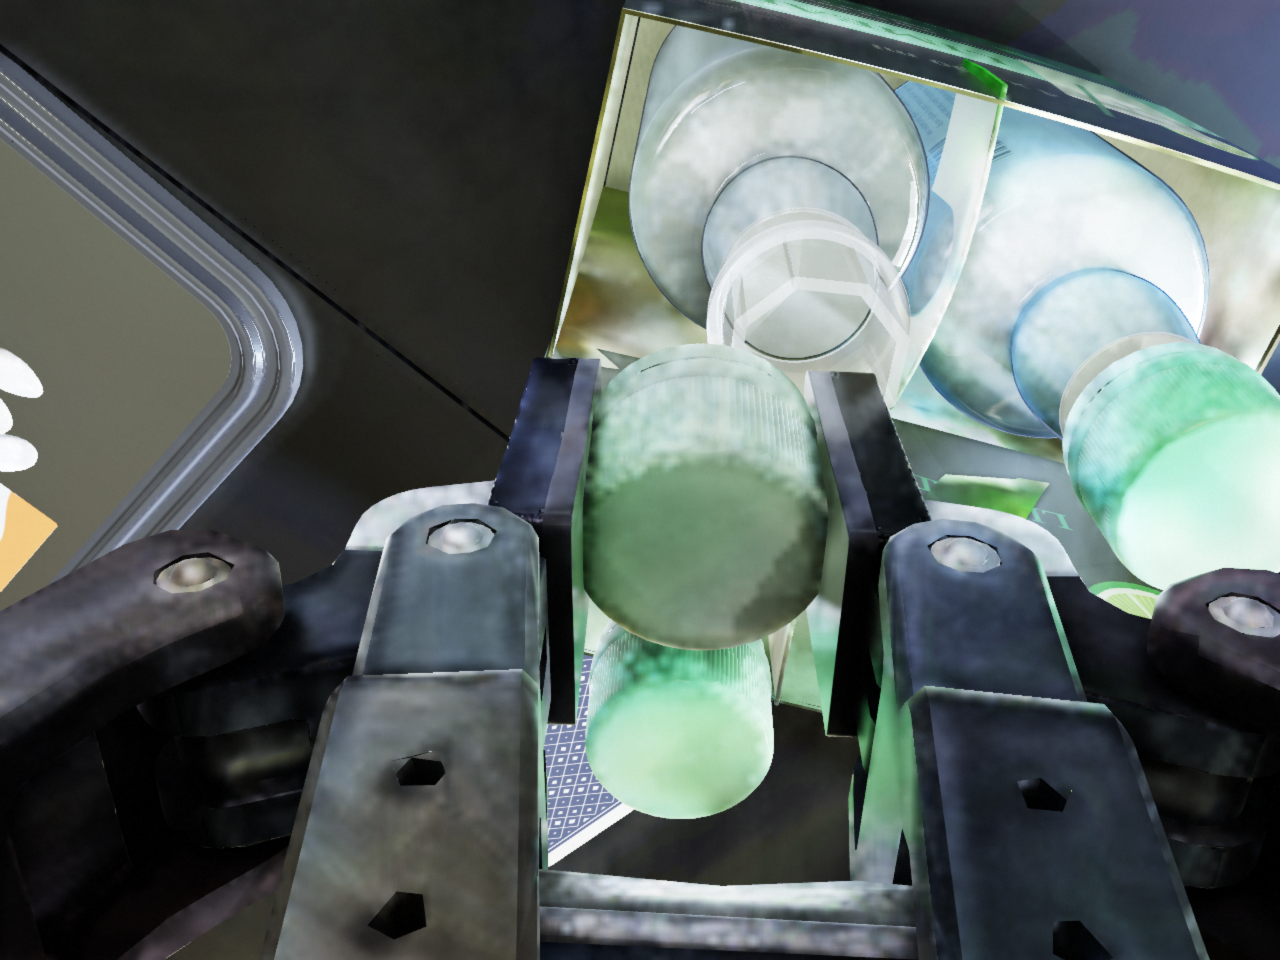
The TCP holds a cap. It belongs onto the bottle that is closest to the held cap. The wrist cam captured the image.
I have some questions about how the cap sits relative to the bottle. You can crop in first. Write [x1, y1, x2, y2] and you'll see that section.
[480, 50, 1140, 710]
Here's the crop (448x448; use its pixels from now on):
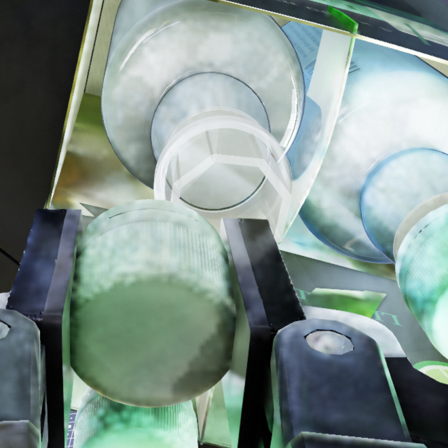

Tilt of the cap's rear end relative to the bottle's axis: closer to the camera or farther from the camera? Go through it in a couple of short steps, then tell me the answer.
Leading end at (149, 268)
20 mm back along its center line: (150, 344)
If it were straight, that would be at (150, 333)
The difference has a component of 11.2 px farther from the camera
At about 6.14 px/mm, that's 11.2 / 6.14 = 1.8 mm
Its rear end leans asin(1.8 / 20) = 5° that way, so its leading end points closer to the camera
Final answer: farther

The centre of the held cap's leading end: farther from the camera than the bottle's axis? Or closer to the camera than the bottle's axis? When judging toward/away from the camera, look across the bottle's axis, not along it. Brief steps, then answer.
Leading end at (149, 268), bottle at (228, 212)
Gap along the axis ≈ 6.9 mm
Pushed straight on, it lands at (149, 249)
Its miss has a component of 26.7 px farther from the camera
Scale that way ≈ 5.5 px/mm
Offset = 26.7 / 5.5 = 4.9 mm
Final answer: farther

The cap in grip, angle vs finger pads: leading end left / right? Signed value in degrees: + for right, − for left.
0

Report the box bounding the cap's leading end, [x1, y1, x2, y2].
[72, 198, 227, 330]

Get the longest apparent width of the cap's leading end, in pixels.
156 px

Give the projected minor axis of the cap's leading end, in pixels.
131 px

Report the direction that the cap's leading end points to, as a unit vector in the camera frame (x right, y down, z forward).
[0.03, -0.56, 0.83]

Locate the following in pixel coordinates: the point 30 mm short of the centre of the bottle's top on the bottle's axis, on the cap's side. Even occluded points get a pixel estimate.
(250, 302)

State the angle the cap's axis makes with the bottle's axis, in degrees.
5 degrees
